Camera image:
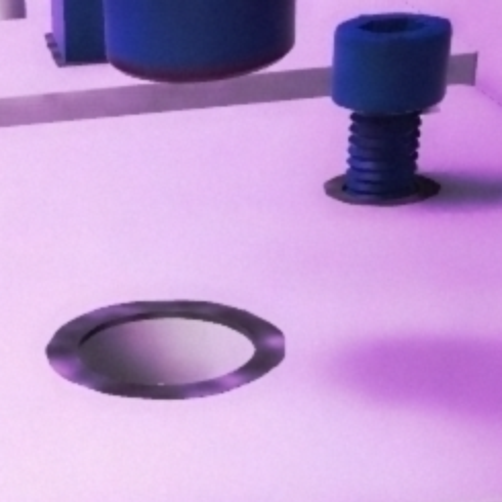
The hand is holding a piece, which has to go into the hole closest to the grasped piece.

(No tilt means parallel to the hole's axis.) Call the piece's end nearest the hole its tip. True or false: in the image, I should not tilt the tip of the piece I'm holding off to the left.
False
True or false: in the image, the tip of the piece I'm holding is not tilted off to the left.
True
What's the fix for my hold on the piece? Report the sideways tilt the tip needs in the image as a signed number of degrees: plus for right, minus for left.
-2°
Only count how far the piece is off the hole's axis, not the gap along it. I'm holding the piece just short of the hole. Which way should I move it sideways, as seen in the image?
Left.
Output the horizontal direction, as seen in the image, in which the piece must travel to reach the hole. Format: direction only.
left
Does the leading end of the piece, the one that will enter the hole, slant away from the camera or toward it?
away
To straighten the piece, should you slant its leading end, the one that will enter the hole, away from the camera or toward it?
toward
